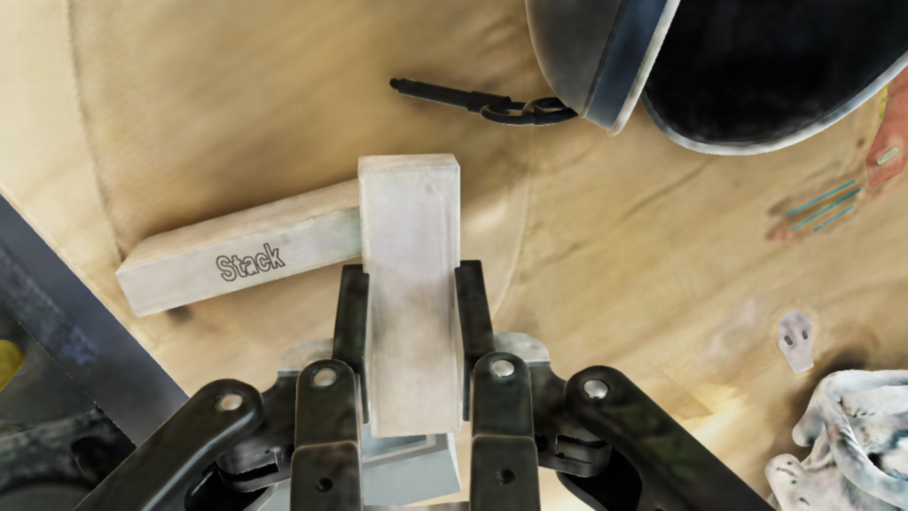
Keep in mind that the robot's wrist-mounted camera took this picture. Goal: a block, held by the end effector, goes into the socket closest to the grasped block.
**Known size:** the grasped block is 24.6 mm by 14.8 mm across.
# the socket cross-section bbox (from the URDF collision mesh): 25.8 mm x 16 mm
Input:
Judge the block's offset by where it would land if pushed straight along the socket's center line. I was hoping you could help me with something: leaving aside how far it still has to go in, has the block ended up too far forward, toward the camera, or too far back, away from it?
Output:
forward

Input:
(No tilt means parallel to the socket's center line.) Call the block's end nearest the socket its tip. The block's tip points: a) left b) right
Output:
a

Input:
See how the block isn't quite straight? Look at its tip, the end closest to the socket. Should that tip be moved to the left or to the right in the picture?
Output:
Right

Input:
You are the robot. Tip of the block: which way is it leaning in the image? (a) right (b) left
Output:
b

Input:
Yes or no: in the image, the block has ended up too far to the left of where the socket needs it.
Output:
No

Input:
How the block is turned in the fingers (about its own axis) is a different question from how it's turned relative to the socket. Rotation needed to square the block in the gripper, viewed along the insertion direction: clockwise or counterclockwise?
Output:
Clockwise

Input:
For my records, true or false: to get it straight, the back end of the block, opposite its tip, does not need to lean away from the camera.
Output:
True

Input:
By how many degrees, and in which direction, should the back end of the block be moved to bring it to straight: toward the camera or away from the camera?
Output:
3°, toward the camera
